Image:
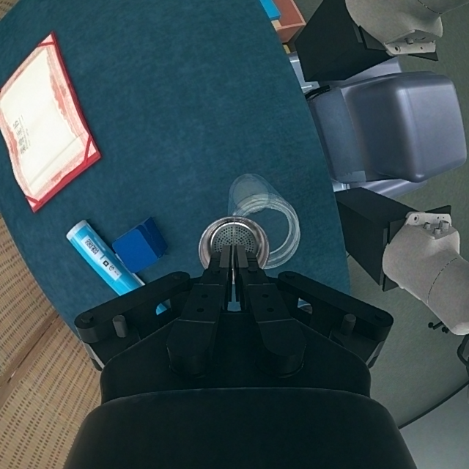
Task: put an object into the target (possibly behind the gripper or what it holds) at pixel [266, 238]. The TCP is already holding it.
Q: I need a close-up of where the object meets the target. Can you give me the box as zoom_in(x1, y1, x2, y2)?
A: zoom_in(90, 200, 330, 440)
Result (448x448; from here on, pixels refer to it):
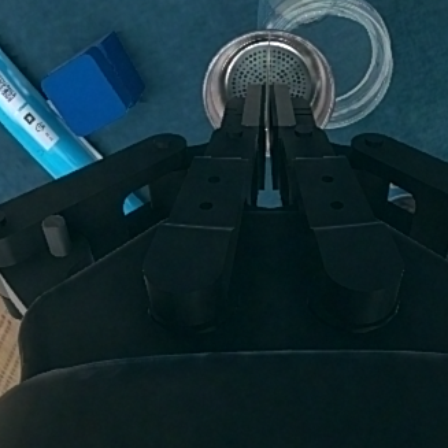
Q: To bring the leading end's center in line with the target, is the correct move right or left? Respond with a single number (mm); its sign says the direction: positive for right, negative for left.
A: 27
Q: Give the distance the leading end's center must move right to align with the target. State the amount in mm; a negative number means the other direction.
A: 27
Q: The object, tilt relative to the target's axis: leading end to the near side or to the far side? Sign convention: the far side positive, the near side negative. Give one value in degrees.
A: 8
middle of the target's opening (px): [329, 72]
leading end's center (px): [268, 85]
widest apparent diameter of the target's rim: 117 px
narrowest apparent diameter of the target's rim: 105 px
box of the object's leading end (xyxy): [217, 34, 320, 133]
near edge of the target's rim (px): [319, 16]
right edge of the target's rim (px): [386, 60]
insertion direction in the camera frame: [-0.02, -0.36, 0.93]
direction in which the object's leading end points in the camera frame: [-0.02, -0.22, 0.97]
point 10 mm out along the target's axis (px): [332, 81]
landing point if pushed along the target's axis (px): [268, 74]
